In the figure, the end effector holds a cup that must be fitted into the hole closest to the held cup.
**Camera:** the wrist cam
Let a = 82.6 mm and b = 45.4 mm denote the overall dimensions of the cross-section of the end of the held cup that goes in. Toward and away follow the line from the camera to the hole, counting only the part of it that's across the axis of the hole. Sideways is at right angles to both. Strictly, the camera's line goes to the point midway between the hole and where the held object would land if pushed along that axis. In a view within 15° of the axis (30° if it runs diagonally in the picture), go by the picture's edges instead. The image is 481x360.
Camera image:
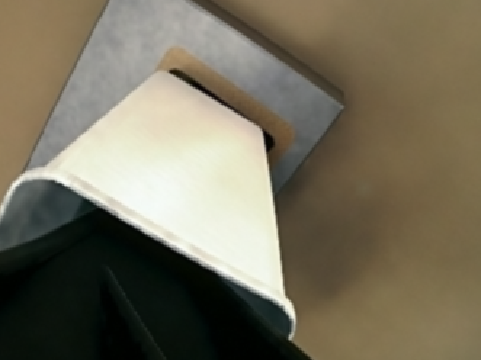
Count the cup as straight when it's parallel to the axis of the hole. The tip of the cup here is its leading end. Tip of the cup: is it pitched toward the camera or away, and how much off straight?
Away, 3.2°
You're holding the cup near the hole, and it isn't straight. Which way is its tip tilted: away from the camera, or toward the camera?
away
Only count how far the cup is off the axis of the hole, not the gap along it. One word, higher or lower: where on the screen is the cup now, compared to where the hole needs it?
higher
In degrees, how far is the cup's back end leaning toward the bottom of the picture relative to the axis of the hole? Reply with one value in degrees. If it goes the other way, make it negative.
11.6
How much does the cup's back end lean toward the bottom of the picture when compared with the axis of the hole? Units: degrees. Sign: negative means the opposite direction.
11.6
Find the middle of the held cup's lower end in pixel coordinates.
(157, 184)
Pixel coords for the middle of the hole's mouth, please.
(166, 187)
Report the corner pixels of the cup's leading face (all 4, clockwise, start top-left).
(159, 65), (266, 130), (156, 277), (68, 226)
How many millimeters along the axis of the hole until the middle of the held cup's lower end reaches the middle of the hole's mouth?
7.6 mm
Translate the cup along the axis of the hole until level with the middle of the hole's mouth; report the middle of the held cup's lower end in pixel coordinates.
(165, 177)
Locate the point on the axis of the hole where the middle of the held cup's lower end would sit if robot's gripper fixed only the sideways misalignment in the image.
(159, 193)
